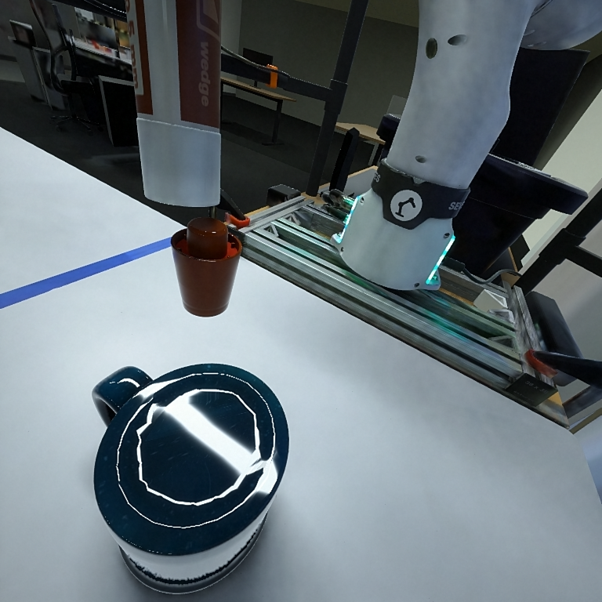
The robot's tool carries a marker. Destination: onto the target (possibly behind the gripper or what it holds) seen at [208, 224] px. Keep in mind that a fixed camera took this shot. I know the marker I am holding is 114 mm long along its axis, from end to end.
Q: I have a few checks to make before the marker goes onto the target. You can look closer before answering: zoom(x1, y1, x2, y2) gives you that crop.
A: zoom(80, 30, 340, 290)
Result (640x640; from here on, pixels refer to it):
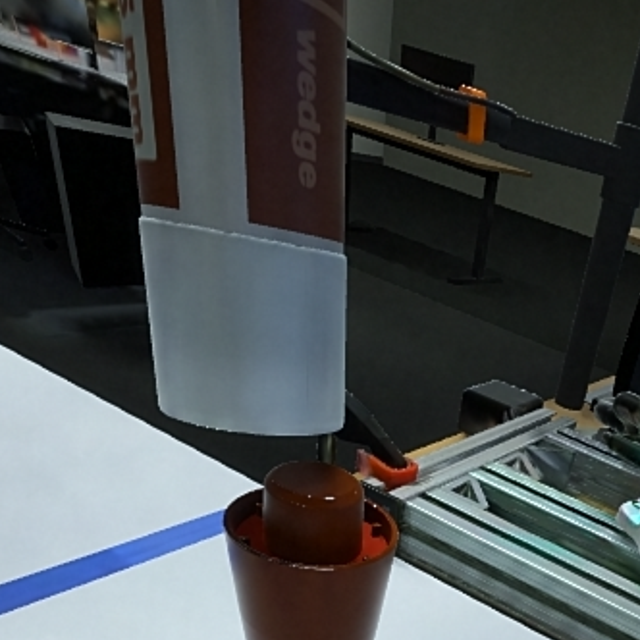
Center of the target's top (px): (315, 478)
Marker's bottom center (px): (256, 416)
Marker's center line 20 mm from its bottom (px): (246, 193)
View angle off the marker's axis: 79°
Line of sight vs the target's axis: 64°
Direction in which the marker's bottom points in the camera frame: [-0.16, 0.87, 0.47]
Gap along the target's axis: 4.0 mm
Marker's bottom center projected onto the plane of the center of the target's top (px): (257, 451)

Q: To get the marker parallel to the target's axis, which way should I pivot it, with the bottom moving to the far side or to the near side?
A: Far side

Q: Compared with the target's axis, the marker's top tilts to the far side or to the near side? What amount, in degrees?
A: 11° to the far side

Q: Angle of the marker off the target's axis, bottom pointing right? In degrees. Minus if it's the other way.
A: 1

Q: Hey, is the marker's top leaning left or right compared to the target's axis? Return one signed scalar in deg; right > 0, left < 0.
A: -1

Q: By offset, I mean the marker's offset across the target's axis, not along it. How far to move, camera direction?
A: 5.1 mm toward the camera.

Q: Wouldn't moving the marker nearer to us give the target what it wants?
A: Yes
